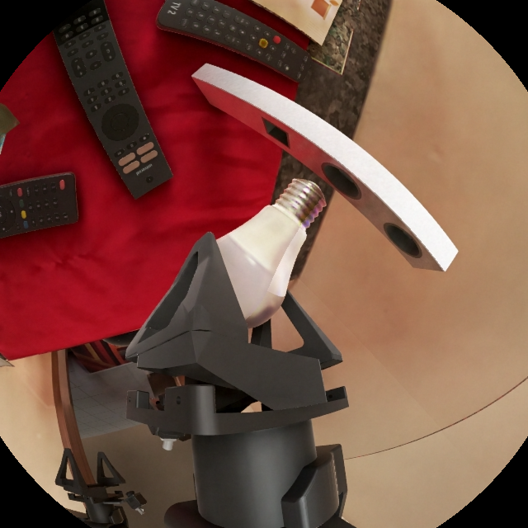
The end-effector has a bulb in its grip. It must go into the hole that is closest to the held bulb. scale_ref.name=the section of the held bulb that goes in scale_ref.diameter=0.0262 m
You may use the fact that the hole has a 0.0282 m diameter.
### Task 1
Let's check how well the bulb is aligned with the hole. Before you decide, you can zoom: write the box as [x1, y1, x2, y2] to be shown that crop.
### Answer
[190, 130, 420, 360]
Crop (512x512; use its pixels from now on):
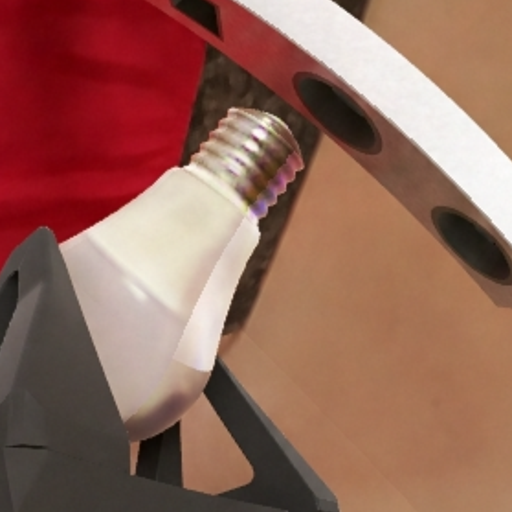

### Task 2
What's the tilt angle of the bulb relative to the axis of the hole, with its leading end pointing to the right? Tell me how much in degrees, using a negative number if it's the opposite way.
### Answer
-4

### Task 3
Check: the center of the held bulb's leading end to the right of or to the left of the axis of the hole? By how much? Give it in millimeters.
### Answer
left, 10.5 mm

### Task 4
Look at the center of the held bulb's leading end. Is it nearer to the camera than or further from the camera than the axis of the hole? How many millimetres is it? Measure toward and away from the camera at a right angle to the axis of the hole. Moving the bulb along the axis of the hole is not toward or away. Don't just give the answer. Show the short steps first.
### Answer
Leading end at (278, 123), hole at (336, 114)
Gap along the axis ≈ 14.9 mm
Pushed straight in, it lands at (310, 87)
Its miss has a component of 2.2 px nearer to the camera
Scale that way ≈ 1.23 px/mm
Offset = 2.2 / 1.23 = 1.8 mm
Answer: nearer, 1.8 mm
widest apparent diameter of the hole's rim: 98 px
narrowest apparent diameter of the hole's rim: 35 px
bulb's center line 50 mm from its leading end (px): (168, 262)
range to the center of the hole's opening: 14.6 cm
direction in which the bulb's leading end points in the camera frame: [0.61, -0.78, -0.14]
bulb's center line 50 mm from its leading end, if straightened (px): (159, 255)
